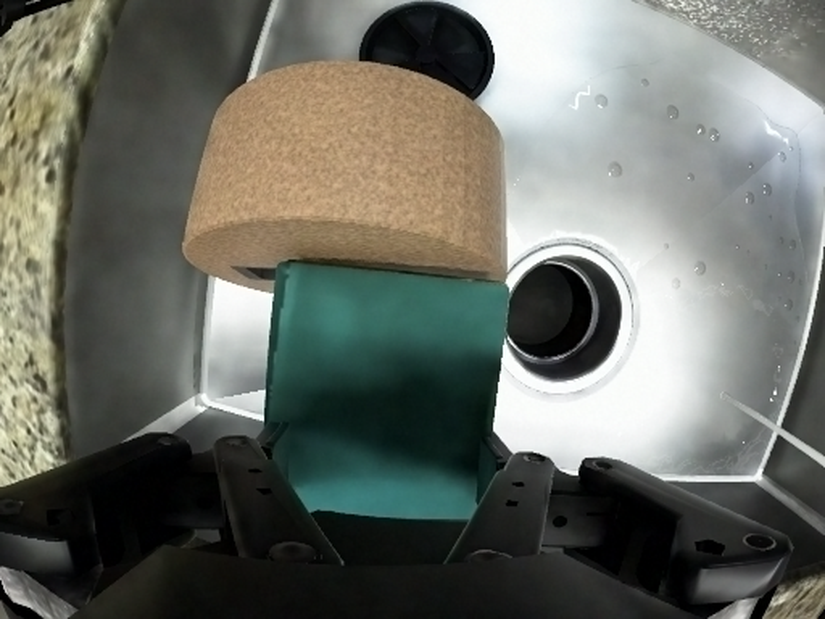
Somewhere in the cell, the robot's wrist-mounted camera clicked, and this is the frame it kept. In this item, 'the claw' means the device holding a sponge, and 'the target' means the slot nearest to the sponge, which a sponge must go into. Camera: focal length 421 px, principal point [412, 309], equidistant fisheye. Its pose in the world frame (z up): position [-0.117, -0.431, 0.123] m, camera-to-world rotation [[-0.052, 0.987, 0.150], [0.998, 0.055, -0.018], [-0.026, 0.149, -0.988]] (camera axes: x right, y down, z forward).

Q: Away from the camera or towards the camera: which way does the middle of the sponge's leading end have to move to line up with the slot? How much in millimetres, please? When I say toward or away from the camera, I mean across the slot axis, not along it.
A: Unclear from this view: probably between 23.0 mm away and 35.0 mm away. I'd look again from closer, or from another side.
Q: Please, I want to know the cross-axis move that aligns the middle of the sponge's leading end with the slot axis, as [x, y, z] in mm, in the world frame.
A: [8.3, -22.4, -25.2]
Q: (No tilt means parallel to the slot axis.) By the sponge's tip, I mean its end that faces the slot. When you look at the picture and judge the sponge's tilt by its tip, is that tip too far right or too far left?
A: The tip is too far right.
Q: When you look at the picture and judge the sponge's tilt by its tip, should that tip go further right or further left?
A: The tip should go further left.
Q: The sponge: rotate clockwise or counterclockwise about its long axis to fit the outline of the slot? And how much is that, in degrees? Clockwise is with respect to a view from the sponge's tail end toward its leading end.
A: 1 degree counterclockwise
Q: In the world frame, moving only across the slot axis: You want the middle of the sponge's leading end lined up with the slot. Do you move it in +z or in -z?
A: -z
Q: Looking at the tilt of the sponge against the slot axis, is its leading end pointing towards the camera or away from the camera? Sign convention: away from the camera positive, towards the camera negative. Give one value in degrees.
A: -9
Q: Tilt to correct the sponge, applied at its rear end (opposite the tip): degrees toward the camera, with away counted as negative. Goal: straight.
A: 9°
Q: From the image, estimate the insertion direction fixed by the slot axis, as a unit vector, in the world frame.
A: [-0.95, 0.00, -0.31]
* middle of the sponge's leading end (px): [396, 270]
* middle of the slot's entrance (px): [343, 277]
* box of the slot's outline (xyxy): [247, 268, 439, 287]
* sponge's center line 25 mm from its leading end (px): [388, 346]
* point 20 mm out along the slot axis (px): [338, 328]
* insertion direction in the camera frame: [0.06, -0.98, 0.16]
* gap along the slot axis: 2.9 mm
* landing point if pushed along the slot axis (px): [396, 261]
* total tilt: 9 degrees
